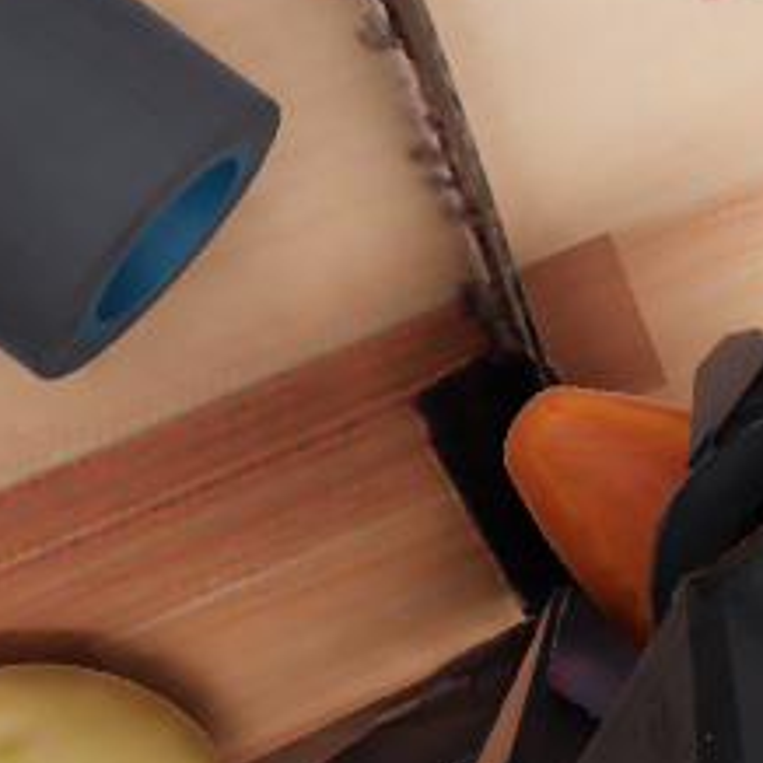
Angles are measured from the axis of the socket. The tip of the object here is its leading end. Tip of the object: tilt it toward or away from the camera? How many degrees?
Toward, 3°
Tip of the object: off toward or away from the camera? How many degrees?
Away, 3°
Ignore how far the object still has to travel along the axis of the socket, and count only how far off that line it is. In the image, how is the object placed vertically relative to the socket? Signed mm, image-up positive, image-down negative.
+8.0 mm
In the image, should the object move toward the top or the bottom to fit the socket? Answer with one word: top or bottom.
bottom
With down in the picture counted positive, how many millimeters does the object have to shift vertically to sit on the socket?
8.0 mm
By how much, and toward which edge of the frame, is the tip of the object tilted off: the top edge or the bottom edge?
3° toward the bottom edge
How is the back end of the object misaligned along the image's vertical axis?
Tilted up
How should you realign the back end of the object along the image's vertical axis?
Tilt it down
